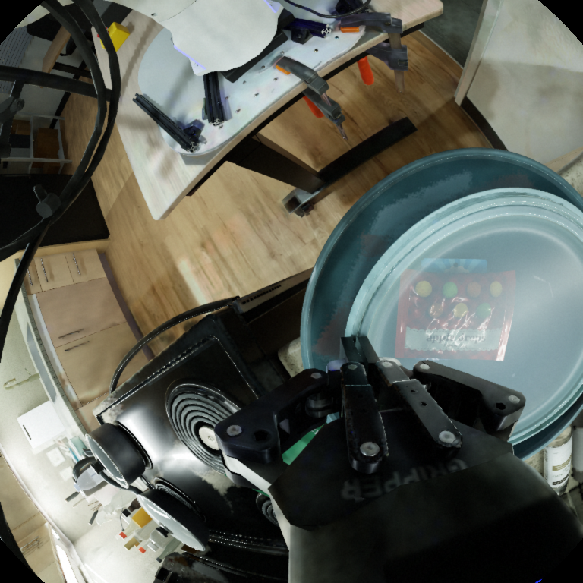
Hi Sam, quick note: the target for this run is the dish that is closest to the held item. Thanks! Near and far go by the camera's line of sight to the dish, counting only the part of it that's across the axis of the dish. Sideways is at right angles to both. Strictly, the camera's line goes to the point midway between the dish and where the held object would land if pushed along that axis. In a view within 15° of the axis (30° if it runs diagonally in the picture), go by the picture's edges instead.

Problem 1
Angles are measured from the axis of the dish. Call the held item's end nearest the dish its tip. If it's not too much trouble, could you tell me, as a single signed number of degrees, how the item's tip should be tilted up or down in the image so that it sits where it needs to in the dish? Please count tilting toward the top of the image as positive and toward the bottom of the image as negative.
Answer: -7°
